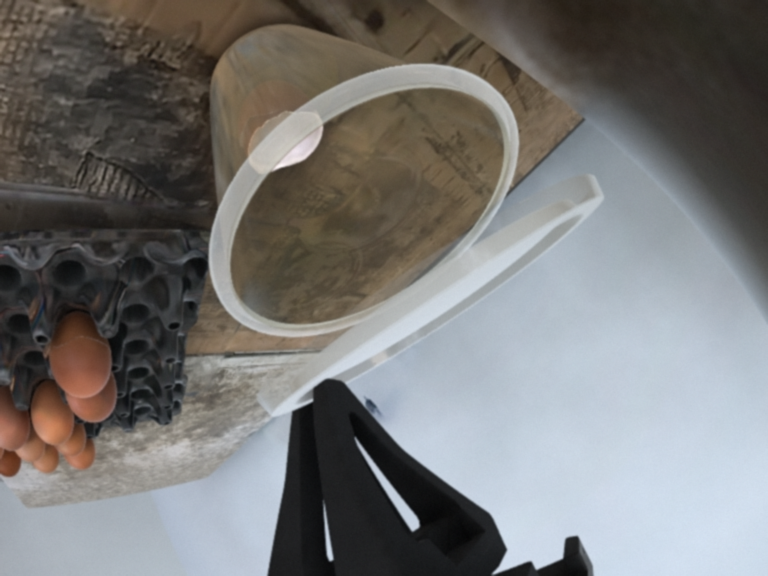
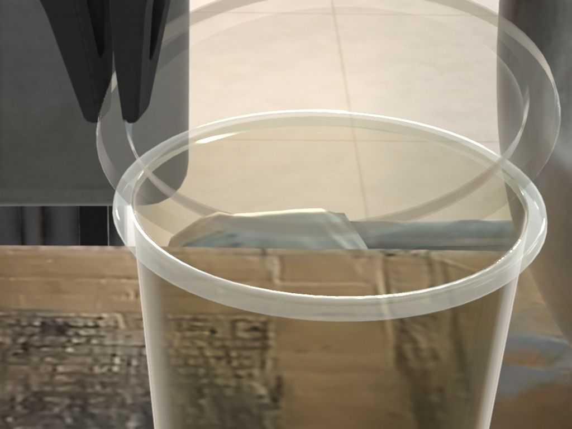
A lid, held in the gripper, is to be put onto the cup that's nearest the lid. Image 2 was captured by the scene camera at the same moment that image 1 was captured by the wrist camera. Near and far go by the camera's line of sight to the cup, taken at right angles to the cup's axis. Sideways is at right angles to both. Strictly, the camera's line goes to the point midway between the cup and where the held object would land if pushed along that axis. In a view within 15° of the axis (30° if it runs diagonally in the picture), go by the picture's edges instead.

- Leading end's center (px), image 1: (435, 302)
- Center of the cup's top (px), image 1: (389, 236)
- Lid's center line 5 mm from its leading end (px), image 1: (444, 316)
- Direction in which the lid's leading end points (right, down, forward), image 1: [-0.52, -0.82, 0.22]
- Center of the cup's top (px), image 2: (330, 197)
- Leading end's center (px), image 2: (327, 114)
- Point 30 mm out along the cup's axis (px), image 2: (335, 88)
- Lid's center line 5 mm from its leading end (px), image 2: (325, 98)
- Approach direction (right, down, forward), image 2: [-0.03, 0.89, 0.46]
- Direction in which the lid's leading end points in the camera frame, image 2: [0.07, 0.78, 0.62]
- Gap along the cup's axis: 24.6 mm
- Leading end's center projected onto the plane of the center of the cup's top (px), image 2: (323, 204)
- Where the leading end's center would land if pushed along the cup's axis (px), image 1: (392, 243)

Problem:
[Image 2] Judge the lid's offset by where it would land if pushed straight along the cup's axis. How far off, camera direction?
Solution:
4.2 mm too close to the camera.

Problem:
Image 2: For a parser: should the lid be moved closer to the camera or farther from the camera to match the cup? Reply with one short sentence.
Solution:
It should be moved farther from the camera.

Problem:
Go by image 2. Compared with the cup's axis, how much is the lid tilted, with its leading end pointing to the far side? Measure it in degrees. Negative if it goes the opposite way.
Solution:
11

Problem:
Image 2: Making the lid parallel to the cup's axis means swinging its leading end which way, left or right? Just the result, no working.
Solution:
Left
